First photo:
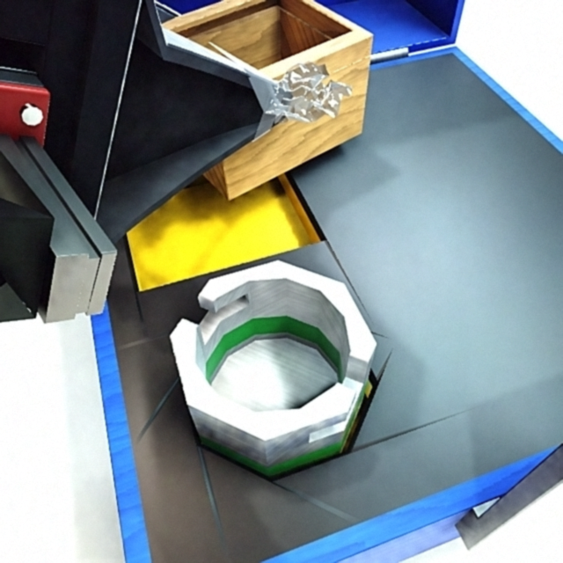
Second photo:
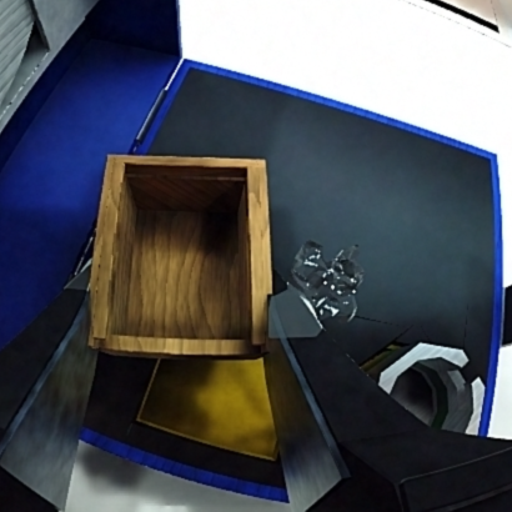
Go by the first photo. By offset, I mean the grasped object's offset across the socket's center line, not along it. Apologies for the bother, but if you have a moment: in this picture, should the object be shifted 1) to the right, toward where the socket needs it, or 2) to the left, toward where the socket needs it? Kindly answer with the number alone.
2
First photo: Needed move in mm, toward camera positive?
27.9 mm
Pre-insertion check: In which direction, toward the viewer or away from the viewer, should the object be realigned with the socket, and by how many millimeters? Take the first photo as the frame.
Toward the viewer, 27.9 mm
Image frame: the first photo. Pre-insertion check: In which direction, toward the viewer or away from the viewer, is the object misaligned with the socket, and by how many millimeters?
Away from the viewer, 27.9 mm
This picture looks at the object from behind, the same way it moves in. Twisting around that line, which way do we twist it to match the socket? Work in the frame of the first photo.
Clockwise.
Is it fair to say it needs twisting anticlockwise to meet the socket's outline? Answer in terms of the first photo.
No
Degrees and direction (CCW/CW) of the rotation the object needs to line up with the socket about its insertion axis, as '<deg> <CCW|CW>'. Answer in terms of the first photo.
17 CW
